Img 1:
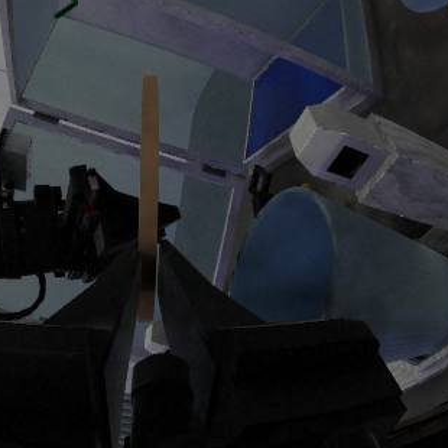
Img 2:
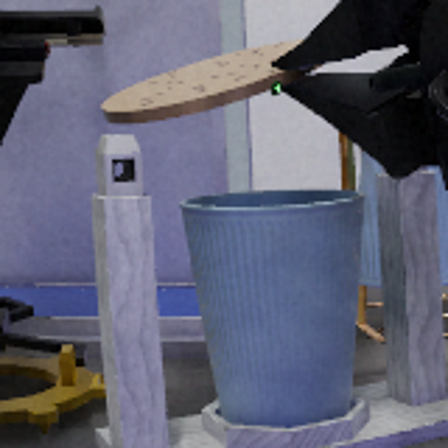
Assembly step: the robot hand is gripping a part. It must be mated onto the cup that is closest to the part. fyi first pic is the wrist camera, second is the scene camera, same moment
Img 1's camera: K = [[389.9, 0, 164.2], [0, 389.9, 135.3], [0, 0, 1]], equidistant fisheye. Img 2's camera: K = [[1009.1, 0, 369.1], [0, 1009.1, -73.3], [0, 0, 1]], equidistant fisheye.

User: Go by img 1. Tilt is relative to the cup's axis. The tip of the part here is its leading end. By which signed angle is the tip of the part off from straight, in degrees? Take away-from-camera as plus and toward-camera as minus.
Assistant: -9°

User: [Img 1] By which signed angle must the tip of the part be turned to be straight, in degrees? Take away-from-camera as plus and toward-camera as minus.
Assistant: +9°

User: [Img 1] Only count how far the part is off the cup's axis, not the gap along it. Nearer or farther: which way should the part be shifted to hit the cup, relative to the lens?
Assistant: Nearer

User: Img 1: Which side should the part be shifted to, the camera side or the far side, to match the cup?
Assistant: The camera side, 31.6 mm.

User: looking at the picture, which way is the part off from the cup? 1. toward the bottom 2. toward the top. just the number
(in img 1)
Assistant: 2

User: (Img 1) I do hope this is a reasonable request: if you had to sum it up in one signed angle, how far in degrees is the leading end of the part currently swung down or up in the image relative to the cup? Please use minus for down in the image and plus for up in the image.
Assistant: +15°

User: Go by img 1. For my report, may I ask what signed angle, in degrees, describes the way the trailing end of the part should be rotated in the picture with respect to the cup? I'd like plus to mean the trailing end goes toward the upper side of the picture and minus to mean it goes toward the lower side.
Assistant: +15°
